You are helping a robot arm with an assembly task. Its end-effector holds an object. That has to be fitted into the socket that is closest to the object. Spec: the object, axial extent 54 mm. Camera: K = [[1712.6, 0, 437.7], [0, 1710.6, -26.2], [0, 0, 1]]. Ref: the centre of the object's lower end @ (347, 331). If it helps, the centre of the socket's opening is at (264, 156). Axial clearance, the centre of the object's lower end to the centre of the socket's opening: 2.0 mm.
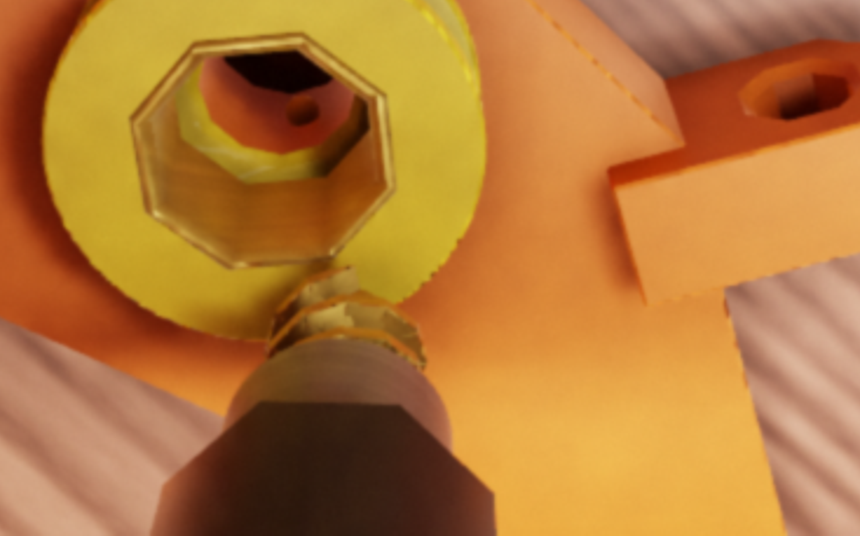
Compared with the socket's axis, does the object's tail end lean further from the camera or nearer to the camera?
nearer
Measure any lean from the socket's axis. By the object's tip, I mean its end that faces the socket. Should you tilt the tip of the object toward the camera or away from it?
toward
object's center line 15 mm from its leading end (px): (338, 435)
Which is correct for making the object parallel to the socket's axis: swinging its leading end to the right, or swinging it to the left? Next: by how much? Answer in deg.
left, 1 degree
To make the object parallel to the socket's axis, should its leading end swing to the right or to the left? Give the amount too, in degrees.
left, 1 degree
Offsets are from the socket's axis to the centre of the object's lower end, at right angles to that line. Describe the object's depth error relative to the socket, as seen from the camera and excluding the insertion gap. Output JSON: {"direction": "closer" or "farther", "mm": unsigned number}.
{"direction": "farther", "mm": 13.6}
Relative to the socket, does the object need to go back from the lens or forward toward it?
Forward toward the lens, 13.6 mm.
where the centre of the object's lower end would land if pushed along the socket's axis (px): (348, 317)
